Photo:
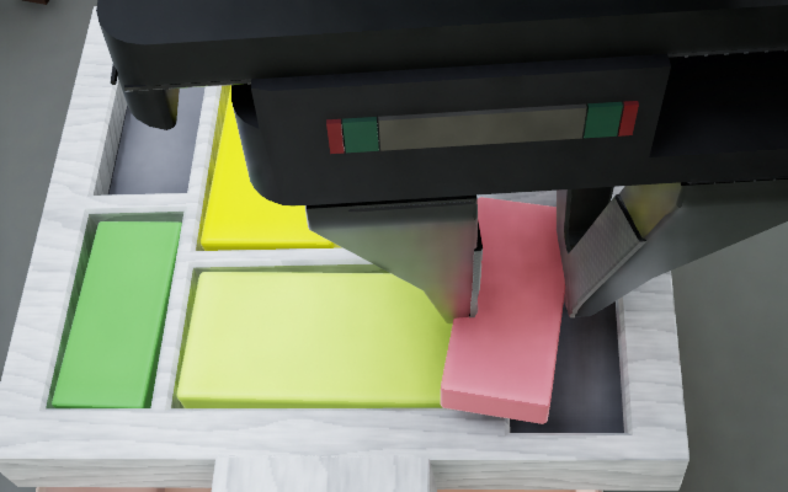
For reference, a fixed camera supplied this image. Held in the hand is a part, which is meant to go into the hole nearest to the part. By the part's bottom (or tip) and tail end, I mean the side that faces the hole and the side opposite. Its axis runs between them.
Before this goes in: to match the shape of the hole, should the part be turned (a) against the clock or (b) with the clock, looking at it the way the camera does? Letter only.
a
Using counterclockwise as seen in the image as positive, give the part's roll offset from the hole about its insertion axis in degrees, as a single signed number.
-8
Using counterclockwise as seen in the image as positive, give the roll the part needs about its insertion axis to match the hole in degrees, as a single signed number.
8
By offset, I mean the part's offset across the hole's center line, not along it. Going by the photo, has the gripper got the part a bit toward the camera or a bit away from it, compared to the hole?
A bit toward the camera, 1.7 mm.
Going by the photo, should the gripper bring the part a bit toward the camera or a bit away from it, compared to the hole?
A bit away from the camera, 1.7 mm.
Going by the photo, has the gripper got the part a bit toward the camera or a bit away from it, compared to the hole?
A bit toward the camera, 1.7 mm.
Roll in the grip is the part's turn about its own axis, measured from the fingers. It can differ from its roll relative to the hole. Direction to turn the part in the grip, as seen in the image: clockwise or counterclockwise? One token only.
counterclockwise
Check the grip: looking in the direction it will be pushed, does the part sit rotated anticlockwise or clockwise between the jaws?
It sits rotated clockwise between the jaws.
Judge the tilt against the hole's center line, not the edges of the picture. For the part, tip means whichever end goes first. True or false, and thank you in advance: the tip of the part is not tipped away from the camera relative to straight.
True
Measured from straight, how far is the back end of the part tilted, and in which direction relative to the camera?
4°, away from the camera
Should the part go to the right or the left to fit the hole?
It should go to the right.
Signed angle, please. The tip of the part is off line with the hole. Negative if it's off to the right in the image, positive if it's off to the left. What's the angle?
4°
